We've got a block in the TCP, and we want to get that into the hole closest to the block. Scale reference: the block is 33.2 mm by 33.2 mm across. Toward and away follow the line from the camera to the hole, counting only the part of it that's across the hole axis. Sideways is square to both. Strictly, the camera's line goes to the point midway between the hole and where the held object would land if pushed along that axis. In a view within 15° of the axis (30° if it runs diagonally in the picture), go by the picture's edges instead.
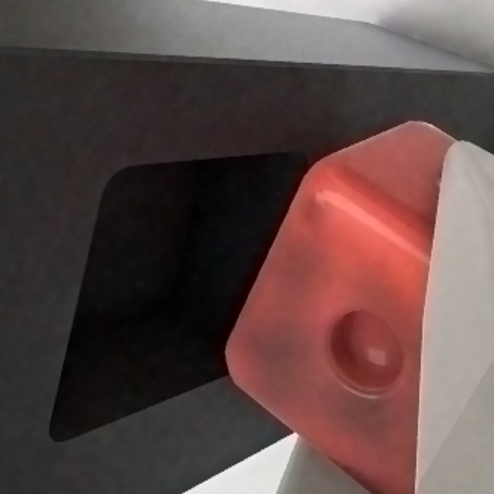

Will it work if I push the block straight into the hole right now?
No. Tilt the block's tail end 5° up in the image and 16° closer to the camera, pivoting on its leading end. Roll it 3° clockwise, as seen from its tail end. Move the block 14.3 mm down in the image and 9.4 mm closer to the camera. Then slide it straight in.

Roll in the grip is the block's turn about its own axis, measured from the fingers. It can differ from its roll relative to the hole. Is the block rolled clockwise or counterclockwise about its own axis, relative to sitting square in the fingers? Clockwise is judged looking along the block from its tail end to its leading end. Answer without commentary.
counterclockwise

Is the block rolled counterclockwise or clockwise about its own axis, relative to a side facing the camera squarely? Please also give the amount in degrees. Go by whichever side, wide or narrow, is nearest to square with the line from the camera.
30° counterclockwise

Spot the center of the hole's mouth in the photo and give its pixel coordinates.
(193, 282)

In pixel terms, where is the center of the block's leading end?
(320, 228)

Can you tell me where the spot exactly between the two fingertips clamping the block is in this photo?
(435, 290)

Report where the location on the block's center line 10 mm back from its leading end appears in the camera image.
(379, 269)

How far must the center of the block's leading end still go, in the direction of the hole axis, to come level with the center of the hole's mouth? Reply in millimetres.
6.4 mm

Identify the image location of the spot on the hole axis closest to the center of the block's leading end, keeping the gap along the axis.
(227, 305)

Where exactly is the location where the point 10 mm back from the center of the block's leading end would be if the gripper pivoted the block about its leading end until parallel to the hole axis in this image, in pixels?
(377, 259)

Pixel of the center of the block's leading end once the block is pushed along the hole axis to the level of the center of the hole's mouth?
(287, 210)
